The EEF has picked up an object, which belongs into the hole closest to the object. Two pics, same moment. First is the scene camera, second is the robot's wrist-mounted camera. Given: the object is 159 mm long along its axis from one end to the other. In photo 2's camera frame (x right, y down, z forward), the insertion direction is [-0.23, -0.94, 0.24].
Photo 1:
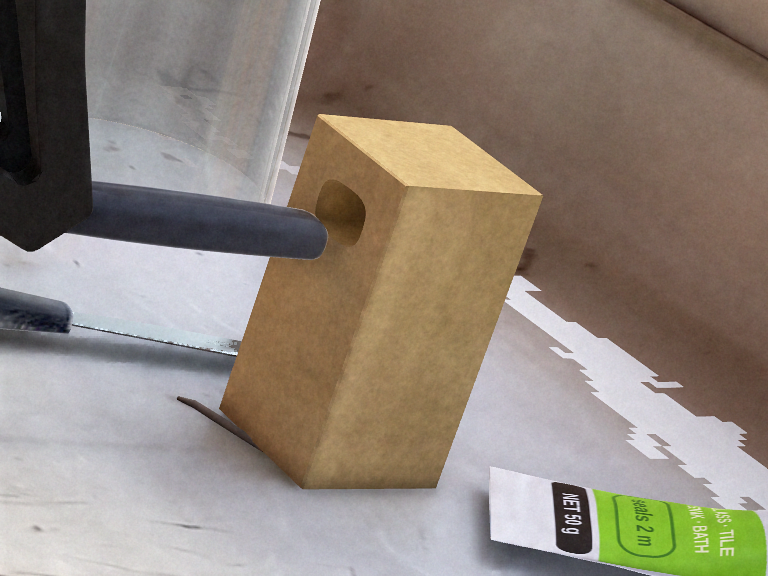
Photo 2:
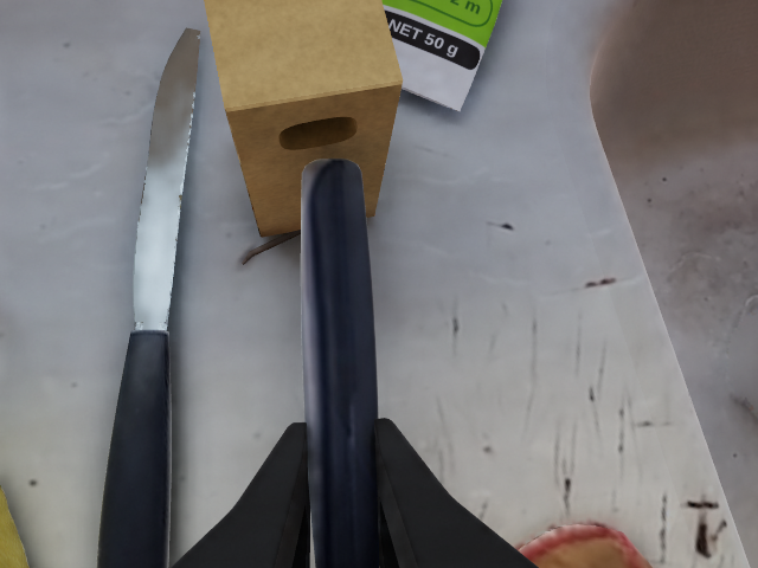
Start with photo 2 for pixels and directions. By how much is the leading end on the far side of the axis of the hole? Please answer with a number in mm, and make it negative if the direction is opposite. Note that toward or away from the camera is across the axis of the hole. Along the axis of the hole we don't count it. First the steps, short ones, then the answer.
Photo 2: leading end at (331, 160), hole at (318, 133)
Photo 1: leading end at (321, 236), hole at (340, 212)
Let g be the gap along the axis, d the offset away from photo 2's camera, and s the offset to the right in photo 2
s ≈ 1.3 mm
In photo 2 it looks 5.8 mm out along the axis: 0.88 g + 0.47 d = 5.8
In photo 1 it looks 4.8 mm across the axis (down is positive): 0.95 d + 0.31 s = 4.8
Solving: g = 4.1 mm, d = 4.6 mm
=> 4.6
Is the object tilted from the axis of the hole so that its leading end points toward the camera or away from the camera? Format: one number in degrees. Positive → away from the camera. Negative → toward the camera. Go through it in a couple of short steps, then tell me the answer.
If it were straight, the object would be seen about 65° from end-on
It's seen about 65° from end-on
Its back end leans 65 - 65 = 0°
=> 0
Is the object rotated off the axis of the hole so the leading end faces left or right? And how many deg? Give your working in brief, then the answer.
Leading end at (331, 160)
50 mm back along its center line: (340, 406)
If it were straight, that would be at (386, 400)
The difference has a component of 46.3 px left
At about 5.34 px/mm, that's 46.3 / 5.34 = 8.7 mm
Its back end leans asin(8.7 / 50) = 10° that way, so its leading end points right
=> right, 10°
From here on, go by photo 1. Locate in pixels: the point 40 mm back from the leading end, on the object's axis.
(135, 215)
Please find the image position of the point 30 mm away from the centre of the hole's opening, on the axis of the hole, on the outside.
(215, 204)
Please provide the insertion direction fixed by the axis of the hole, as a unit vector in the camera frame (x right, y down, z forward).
[0.78, 0.04, 0.62]
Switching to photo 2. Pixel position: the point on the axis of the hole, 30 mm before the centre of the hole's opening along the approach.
(350, 274)
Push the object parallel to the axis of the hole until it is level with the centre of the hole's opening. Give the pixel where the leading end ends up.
(327, 142)
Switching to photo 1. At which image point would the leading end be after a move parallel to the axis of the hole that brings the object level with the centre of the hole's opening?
(338, 237)
